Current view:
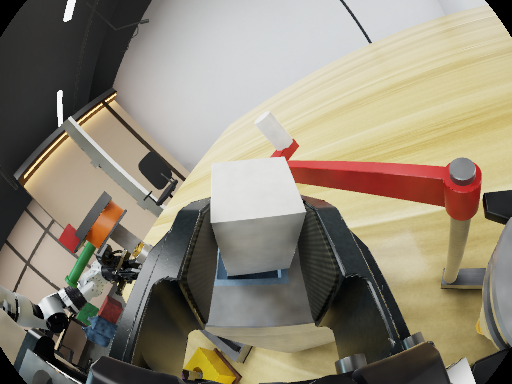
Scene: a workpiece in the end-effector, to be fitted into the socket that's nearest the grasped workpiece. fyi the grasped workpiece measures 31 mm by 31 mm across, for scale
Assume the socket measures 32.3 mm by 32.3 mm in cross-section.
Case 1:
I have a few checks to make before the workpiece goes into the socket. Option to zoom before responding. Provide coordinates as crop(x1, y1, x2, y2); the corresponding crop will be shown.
crop(180, 160, 350, 330)
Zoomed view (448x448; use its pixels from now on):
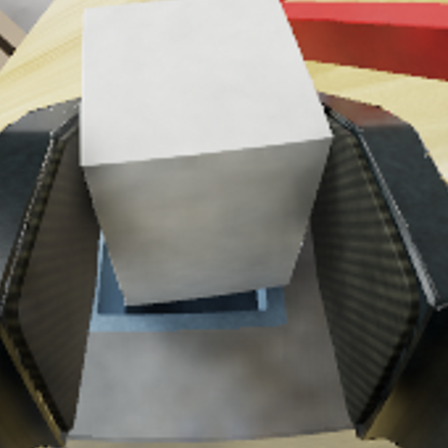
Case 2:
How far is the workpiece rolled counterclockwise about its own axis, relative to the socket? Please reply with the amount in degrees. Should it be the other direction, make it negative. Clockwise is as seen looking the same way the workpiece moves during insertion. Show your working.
Across its leading end, its midline runs from (120, 235) to (272, 217)
Matched to the socket, that would run from (120, 228) to (273, 224)
So it's rolled about 7° counterclockwise
Final answer: 7
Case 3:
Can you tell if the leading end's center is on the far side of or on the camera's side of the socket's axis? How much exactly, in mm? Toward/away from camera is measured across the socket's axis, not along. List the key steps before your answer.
Leading end at (197, 227), socket at (180, 241)
Gap along the axis ≈ 2.5 mm
Pushed straight in, it lands at (198, 233)
Its miss has a component of 5.2 px away from the camera
Scale that way ≈ 4.15 px/mm
Offset = 5.2 / 4.15 = 1.3 mm
Final answer: far side, 1.3 mm
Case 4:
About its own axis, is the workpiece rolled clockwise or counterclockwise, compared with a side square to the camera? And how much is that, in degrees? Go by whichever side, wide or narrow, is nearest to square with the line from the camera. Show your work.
Across its leading end, its midline runs from (120, 235) to (272, 217)
Square to the camera, that would run from (120, 228) to (273, 224)
So it's rolled about 7° counterclockwise
Final answer: counterclockwise, 7°
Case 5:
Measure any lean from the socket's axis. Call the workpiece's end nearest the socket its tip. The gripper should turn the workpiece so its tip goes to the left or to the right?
So the tip goes to the right.
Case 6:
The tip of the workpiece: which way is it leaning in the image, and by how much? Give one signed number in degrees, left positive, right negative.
3°
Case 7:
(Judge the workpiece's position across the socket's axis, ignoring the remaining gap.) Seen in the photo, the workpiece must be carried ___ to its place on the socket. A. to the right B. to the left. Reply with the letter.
B
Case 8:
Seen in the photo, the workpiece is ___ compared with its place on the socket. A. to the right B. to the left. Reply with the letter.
A
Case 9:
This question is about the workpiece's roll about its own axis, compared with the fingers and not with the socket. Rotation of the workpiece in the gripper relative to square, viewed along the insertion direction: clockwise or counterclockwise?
Counterclockwise
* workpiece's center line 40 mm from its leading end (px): (194, 89)
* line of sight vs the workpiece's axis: 30°
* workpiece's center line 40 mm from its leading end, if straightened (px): (179, 82)
